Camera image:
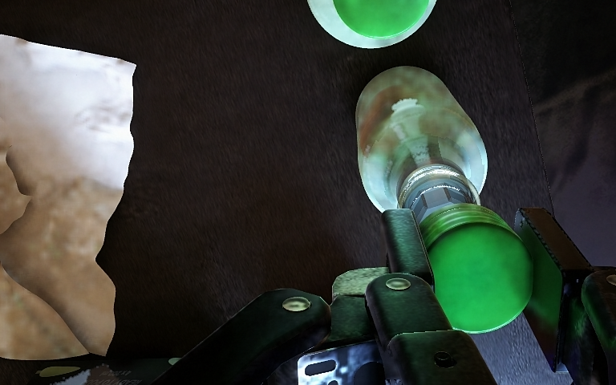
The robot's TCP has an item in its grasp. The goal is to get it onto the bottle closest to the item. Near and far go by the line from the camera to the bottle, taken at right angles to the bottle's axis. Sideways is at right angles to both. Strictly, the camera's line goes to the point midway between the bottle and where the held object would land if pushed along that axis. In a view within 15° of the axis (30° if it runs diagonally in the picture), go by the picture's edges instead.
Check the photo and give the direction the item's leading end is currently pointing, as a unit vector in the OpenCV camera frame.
[0.03, -0.21, 0.98]

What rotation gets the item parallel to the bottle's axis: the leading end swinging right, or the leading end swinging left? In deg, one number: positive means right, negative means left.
4

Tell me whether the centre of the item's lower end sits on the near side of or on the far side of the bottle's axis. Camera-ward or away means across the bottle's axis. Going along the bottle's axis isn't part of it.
near side

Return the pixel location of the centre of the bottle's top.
(446, 231)

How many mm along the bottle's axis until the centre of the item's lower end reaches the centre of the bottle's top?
33 mm

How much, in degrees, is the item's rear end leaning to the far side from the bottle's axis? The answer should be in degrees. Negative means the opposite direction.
-5

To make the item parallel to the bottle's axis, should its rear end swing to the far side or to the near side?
far side

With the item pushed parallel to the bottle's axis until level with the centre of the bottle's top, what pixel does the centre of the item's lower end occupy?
(443, 208)

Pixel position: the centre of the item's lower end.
(461, 255)

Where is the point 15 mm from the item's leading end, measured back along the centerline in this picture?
(474, 275)
